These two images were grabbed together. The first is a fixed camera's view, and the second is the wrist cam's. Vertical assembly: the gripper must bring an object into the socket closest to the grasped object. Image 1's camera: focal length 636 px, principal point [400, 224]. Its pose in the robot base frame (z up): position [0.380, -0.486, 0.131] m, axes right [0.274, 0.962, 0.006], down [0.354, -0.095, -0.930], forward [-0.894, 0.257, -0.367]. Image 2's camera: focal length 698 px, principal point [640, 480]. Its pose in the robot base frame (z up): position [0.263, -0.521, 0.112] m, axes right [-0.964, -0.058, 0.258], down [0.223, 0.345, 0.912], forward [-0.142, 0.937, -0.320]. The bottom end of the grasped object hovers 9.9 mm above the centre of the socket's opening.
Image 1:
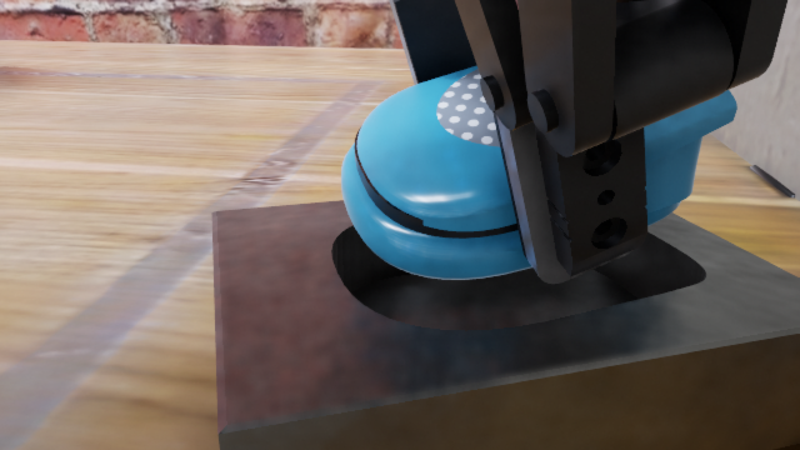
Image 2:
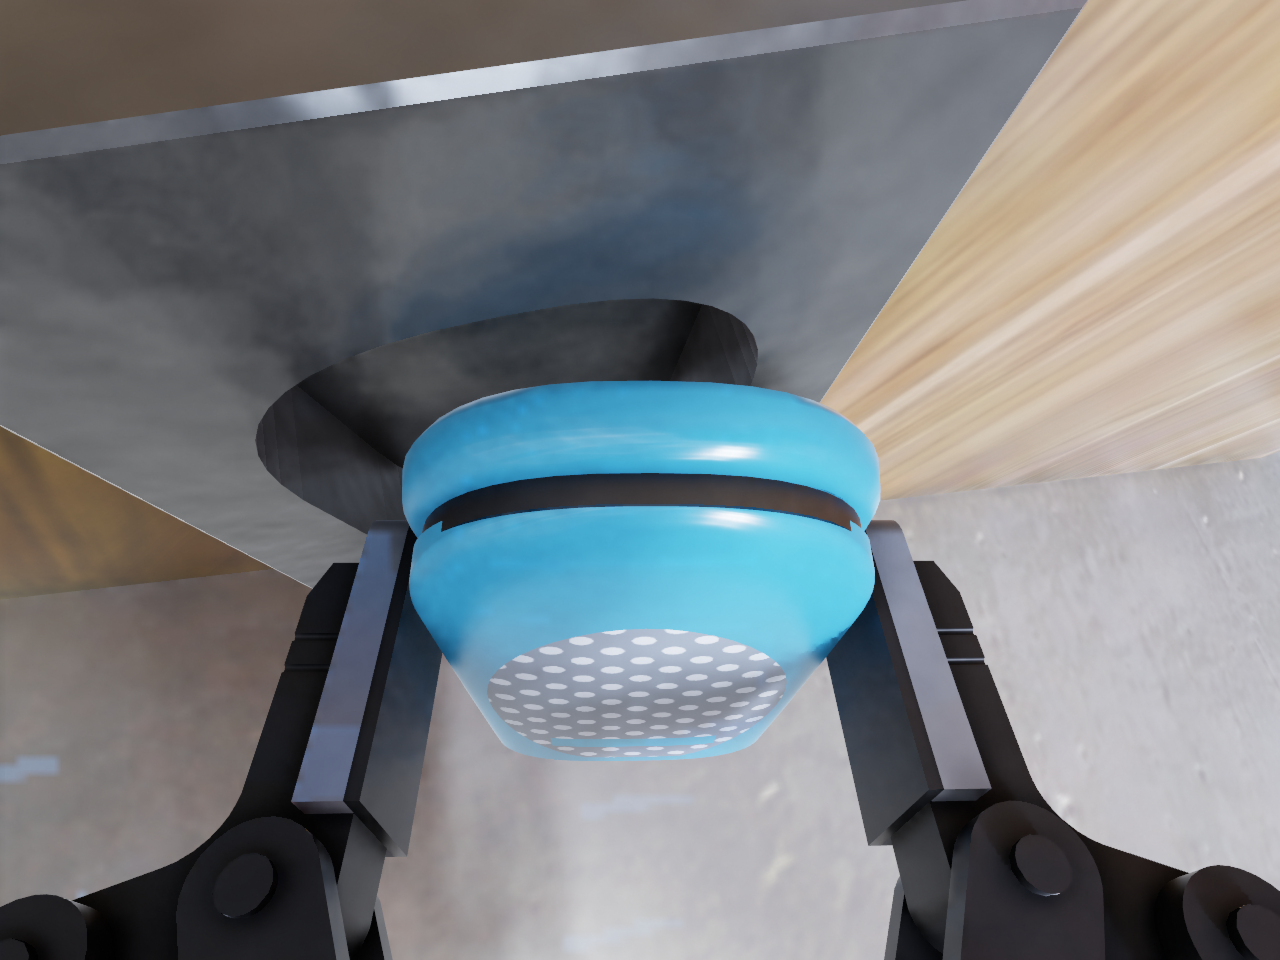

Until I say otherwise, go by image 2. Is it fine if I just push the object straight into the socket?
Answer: Not yet. Swing the object's tail end 14° right and 7° to the far side, pivoting on its leading end. Move the object 12.0 mm left and 5.1 mm to the near side. Then push it straight in.
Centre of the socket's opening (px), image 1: [506, 252]
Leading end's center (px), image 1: [503, 190]
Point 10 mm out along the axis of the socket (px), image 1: [509, 209]
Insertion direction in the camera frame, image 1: [-0.01, 0.93, 0.37]
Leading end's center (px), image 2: [635, 519]
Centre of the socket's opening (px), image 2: [535, 466]
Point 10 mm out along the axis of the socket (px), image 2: [551, 532]
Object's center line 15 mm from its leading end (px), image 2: [637, 621]
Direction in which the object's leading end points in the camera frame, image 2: [-0.02, -0.90, 0.45]
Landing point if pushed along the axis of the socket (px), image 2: [618, 458]
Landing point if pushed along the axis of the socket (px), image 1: [500, 230]

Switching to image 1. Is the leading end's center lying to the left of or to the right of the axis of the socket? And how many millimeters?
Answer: 1.6 mm left

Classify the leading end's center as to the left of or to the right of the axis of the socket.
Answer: Left
